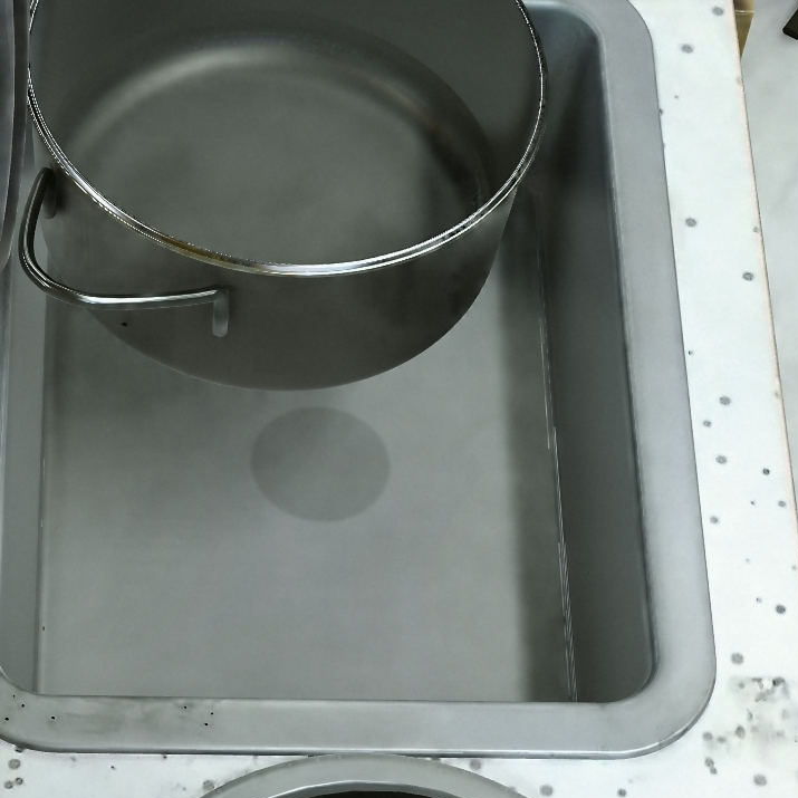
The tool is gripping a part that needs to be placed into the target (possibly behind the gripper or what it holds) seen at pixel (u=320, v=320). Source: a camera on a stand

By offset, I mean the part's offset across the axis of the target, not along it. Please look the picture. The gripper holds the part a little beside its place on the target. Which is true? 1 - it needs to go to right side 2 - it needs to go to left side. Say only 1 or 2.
1
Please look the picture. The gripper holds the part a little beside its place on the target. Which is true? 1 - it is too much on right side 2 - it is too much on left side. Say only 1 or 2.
2
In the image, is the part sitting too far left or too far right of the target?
Left
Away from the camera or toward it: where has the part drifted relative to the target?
Away from it
